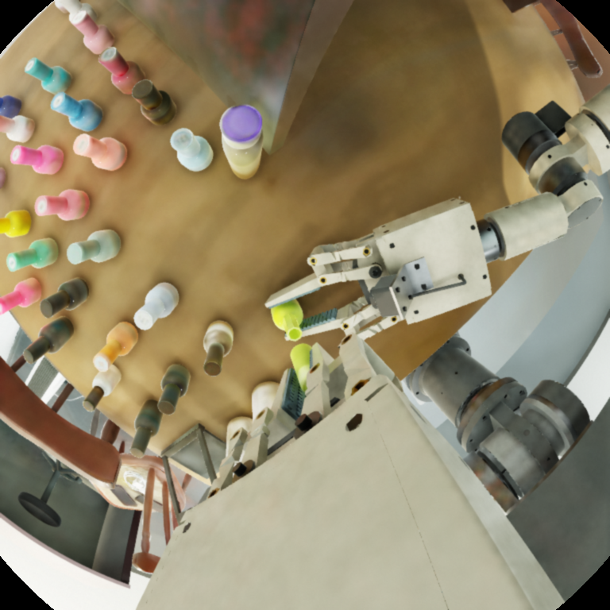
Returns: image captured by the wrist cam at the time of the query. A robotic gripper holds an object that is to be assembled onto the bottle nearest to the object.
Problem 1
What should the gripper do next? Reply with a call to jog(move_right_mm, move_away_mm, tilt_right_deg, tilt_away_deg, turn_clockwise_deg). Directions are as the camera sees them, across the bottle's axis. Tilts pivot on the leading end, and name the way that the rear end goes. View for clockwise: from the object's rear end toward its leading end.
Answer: jog(-0.1, 0.3, -1, -3, 0)
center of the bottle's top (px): (294, 334)
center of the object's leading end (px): (301, 353)
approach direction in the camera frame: [-0.19, -0.32, 0.93]
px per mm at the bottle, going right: 1.2
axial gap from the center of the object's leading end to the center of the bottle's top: 33.3 mm
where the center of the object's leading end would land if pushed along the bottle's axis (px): (294, 333)
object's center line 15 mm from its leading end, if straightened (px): (305, 364)
